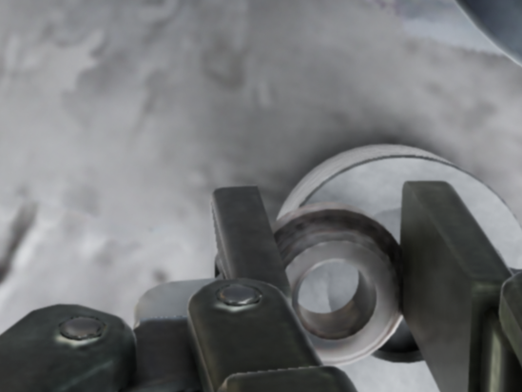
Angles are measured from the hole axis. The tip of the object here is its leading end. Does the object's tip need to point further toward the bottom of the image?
Yes
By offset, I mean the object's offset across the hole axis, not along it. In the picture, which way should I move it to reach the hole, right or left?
right
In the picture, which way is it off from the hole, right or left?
left
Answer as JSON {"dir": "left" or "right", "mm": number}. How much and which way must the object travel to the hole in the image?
{"dir": "right", "mm": 14.3}
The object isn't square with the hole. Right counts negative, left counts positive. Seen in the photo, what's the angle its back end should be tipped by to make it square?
5.3°
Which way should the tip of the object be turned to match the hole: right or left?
Right
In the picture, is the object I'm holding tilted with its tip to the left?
Yes
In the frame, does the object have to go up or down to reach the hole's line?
It has to go down in the frame.
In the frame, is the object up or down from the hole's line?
It's up from the line in the frame.
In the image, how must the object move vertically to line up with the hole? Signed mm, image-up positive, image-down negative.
-2.9 mm
